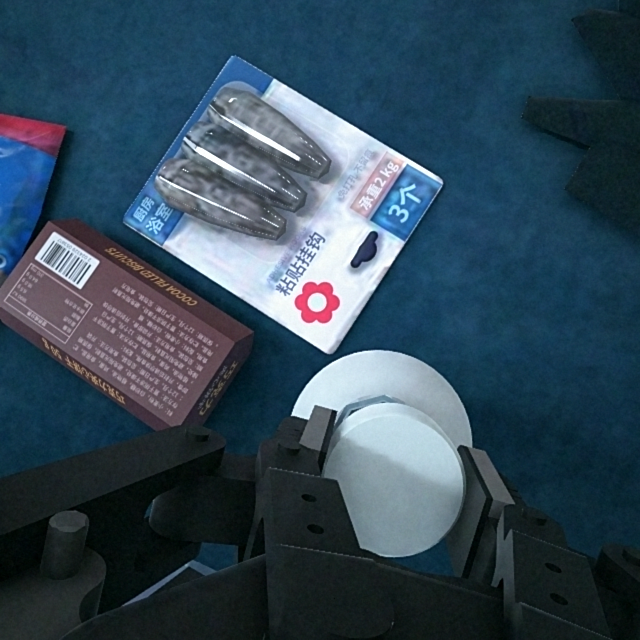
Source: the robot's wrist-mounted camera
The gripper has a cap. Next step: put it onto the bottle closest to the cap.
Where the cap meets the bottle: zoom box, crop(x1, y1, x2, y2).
crop(250, 350, 540, 640)
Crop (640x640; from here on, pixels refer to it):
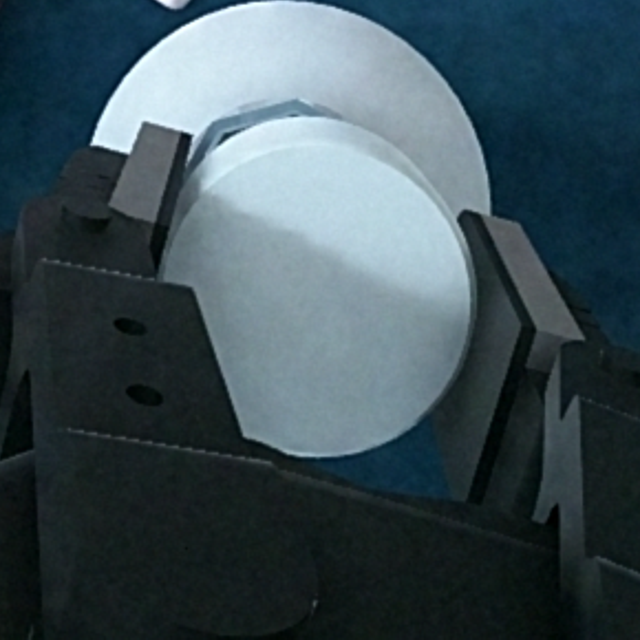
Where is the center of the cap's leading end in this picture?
(307, 261)
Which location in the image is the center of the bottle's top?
(284, 215)
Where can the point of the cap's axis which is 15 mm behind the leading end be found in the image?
(314, 291)
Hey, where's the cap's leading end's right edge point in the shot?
(453, 261)
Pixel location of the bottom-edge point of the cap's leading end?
(309, 406)
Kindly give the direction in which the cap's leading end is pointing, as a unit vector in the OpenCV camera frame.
[0.07, 0.03, 1.00]
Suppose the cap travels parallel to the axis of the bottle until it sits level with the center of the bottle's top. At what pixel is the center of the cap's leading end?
(306, 257)
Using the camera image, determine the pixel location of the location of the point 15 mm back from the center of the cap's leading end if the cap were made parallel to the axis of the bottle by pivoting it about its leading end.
(310, 270)
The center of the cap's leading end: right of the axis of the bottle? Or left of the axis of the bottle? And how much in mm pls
Right, 3 mm
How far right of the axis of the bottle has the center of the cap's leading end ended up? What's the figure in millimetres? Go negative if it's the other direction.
3
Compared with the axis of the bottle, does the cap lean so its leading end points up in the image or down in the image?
Up
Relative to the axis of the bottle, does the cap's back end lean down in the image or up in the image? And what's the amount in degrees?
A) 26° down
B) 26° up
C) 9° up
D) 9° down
D
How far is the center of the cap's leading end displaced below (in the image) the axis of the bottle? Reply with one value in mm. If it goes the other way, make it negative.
5
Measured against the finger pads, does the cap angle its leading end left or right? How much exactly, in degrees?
Right, 1°
